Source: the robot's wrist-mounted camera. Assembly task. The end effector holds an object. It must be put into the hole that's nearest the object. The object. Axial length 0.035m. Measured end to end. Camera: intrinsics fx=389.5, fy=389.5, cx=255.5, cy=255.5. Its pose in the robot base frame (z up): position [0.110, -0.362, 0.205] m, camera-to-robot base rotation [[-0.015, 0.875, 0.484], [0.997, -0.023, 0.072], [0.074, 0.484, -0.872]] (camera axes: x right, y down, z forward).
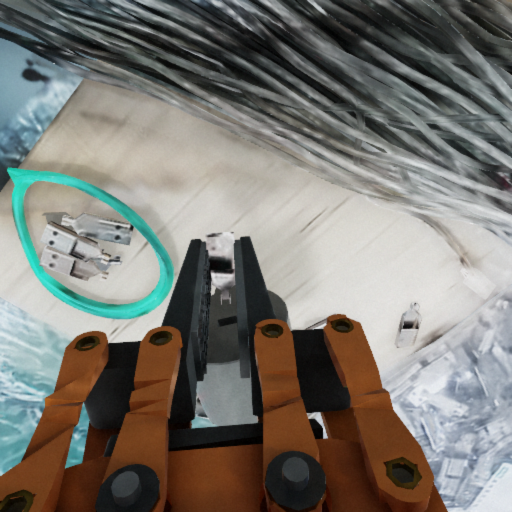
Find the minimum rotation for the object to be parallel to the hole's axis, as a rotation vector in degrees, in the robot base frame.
[0, 0, 11]
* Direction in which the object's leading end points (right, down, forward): [0.04, 0.87, 0.49]
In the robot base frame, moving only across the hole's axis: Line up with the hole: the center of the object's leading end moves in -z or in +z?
+z
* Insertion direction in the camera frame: [0.22, 0.85, 0.49]
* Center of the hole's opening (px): x=230, y=320
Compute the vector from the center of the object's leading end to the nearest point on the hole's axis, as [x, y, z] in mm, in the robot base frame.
[0.1, -0.2, 2.0]
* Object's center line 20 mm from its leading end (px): x=222, y=265
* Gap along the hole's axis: 10 mm
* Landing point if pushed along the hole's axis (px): x=231, y=317
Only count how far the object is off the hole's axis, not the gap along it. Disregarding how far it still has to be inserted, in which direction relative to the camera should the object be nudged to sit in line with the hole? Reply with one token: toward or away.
toward
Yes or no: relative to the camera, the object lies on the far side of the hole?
Yes
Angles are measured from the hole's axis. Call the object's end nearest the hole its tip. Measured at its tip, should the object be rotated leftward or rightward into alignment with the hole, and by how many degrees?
Rightward, 10°
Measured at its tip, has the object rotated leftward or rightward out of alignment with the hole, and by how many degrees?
Leftward, 10°
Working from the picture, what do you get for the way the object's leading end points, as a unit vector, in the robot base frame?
[1.00, 0.05, 0.00]
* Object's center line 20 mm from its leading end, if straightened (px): x=214, y=266
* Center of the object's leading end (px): x=225, y=301
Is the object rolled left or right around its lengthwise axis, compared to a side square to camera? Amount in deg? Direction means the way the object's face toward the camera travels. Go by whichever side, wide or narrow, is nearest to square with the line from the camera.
3° left
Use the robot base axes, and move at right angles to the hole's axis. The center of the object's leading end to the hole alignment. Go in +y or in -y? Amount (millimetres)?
0 mm
